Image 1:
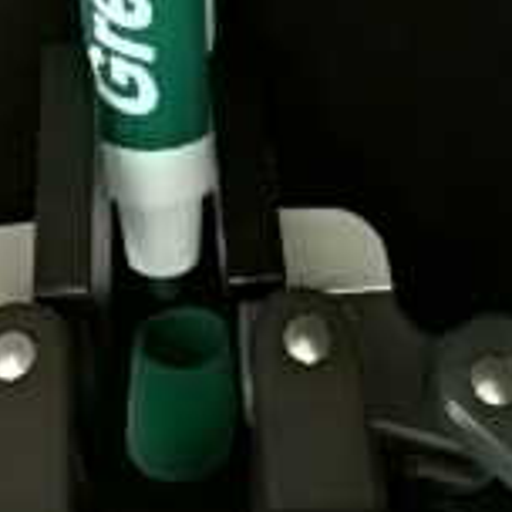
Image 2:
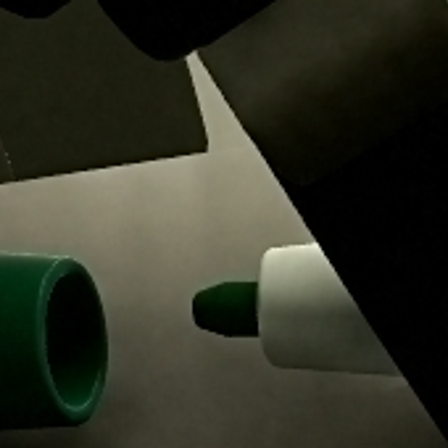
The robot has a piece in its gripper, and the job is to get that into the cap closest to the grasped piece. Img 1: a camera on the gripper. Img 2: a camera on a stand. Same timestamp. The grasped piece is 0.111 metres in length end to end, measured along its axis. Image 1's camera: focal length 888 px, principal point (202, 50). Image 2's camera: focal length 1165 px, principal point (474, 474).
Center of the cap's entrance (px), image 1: (184, 337)
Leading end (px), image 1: (166, 293)
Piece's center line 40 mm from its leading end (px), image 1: (151, 60)
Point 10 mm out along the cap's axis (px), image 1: (182, 288)
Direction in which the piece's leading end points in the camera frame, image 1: [0.04, 0.91, 0.40]
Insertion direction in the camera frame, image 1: [0.02, 0.92, 0.40]
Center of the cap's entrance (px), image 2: (76, 340)
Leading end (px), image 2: (195, 309)
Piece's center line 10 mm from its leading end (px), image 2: (301, 307)
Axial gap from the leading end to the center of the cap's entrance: 10.9 mm
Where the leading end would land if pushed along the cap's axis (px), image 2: (82, 311)
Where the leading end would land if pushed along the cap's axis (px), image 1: (168, 348)

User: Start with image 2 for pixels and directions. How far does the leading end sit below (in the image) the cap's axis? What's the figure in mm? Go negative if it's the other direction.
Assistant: -2.8

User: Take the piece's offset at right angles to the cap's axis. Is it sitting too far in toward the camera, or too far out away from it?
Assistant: Too far out away from it

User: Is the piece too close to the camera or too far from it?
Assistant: Too far

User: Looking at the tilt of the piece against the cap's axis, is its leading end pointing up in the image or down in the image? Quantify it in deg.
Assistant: Down, 0.4°
